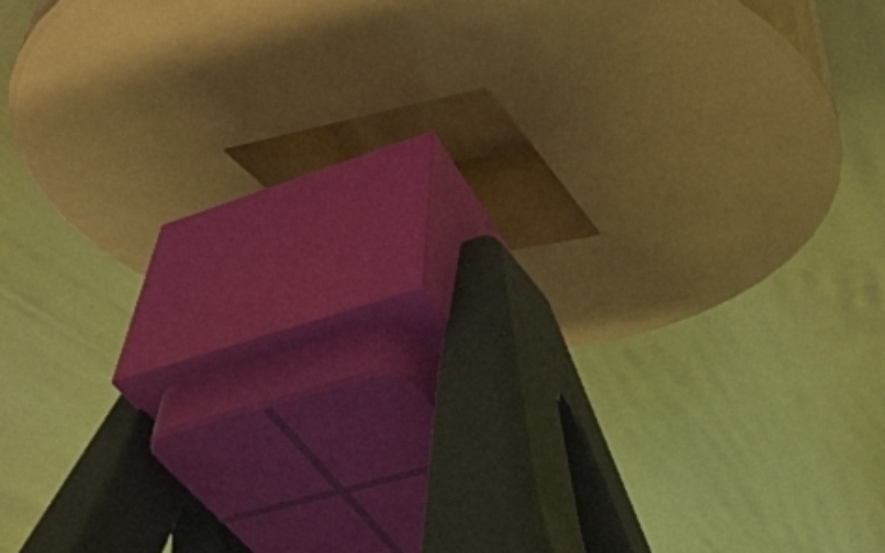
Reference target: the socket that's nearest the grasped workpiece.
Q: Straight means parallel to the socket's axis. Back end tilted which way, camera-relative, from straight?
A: Toward the camera.
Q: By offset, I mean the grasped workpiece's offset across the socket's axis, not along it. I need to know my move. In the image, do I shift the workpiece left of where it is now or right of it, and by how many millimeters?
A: Right of it, 4.8 mm
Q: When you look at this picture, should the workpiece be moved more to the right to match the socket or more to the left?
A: right
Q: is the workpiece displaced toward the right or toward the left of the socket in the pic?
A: toward the left
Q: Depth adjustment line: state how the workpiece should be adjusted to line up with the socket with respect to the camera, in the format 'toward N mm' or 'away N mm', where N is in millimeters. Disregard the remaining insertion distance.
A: away 2.3 mm
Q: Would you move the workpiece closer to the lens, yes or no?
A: No
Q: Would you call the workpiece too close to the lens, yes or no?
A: Yes
